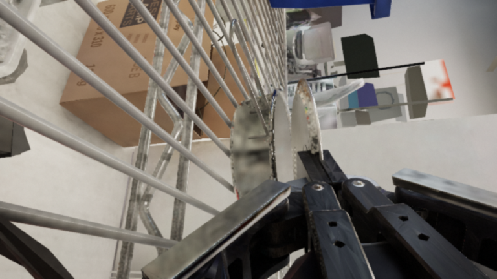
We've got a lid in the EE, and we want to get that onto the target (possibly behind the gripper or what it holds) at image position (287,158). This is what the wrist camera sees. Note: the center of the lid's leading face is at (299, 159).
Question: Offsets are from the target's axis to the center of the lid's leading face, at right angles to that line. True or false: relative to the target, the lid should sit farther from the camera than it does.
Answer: True

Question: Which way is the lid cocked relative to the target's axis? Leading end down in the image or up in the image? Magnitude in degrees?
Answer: 1° up

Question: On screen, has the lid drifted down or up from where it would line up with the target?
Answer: Down

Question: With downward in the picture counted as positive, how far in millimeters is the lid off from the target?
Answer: +1.1 mm

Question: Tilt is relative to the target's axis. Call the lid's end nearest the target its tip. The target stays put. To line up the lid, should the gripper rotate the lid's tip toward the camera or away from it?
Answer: Rotate the tip 14° away from the camera.

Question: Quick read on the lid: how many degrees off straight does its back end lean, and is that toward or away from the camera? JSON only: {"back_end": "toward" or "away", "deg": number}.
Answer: {"back_end": "away", "deg": 14}

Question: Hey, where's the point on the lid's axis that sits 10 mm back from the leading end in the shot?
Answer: (316, 158)

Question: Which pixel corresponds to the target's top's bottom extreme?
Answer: (293, 229)

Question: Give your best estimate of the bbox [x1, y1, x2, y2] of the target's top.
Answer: [273, 87, 297, 230]

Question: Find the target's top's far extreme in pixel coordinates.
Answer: (296, 157)

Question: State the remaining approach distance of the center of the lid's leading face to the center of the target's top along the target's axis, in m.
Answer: 0.0113 m

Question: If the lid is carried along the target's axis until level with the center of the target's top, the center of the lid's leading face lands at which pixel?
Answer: (281, 160)
